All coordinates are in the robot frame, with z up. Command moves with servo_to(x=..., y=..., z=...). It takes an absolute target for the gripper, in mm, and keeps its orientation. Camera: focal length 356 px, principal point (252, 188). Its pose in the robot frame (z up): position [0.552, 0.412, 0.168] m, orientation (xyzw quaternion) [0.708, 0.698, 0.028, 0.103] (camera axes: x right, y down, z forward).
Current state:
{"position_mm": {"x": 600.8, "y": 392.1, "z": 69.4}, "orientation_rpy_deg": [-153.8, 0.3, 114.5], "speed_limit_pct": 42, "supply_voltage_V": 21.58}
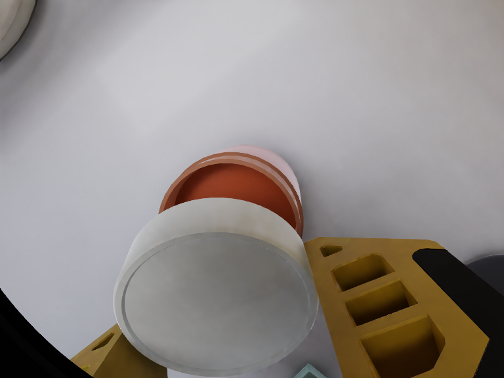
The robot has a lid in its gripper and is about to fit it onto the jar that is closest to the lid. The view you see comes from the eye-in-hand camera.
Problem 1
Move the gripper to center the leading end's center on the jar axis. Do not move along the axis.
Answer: servo_to(x=591.1, y=392.6, z=69.4)

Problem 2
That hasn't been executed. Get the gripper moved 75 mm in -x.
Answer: servo_to(x=525.8, y=392.1, z=69.4)
